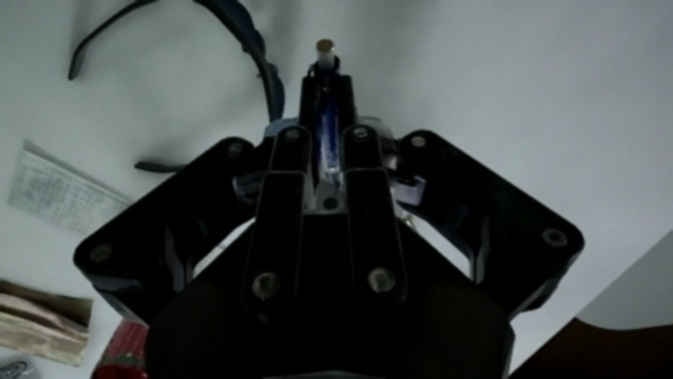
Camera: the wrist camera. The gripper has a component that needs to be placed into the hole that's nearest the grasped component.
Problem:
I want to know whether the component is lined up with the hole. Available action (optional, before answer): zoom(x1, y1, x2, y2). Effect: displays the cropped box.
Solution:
zoom(260, 110, 400, 250)
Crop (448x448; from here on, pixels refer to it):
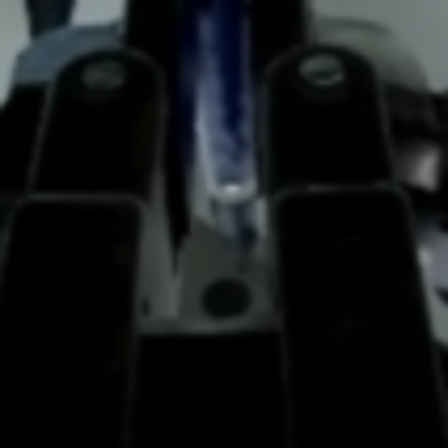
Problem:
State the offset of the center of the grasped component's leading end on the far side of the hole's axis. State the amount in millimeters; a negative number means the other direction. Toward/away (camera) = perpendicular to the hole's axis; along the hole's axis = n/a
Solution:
4
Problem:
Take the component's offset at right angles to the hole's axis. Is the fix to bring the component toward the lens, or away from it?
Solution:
Toward the lens, 4 mm.
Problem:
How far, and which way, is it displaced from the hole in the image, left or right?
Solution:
4 mm right
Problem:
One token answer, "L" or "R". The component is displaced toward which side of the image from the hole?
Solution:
R
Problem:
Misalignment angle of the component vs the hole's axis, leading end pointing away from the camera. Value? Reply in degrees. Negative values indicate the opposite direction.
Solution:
16
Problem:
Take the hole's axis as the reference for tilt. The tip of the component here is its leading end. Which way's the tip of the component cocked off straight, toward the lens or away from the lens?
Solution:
Away
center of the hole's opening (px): [226, 299]
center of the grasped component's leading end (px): [242, 270]
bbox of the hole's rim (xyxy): [200, 279, 251, 320]
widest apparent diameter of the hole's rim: 52 px
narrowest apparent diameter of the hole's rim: 41 px
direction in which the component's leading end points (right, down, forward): [0.03, 0.38, 0.92]
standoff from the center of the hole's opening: 4 mm
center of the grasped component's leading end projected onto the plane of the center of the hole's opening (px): [243, 280]
